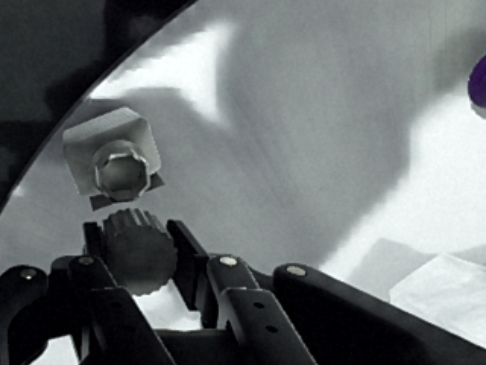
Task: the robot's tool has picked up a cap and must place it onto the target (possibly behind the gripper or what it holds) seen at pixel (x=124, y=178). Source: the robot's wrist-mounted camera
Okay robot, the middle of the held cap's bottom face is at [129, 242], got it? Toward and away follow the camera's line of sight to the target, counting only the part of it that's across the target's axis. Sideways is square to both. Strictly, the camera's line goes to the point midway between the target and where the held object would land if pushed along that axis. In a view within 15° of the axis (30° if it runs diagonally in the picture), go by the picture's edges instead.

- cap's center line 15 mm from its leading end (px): [136, 258]
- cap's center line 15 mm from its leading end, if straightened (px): [136, 258]
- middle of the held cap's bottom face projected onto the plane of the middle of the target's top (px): [119, 216]

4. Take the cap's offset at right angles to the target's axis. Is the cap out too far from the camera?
Yes

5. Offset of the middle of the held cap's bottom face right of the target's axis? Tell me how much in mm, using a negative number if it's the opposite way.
-10.4

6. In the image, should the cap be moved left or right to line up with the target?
Right
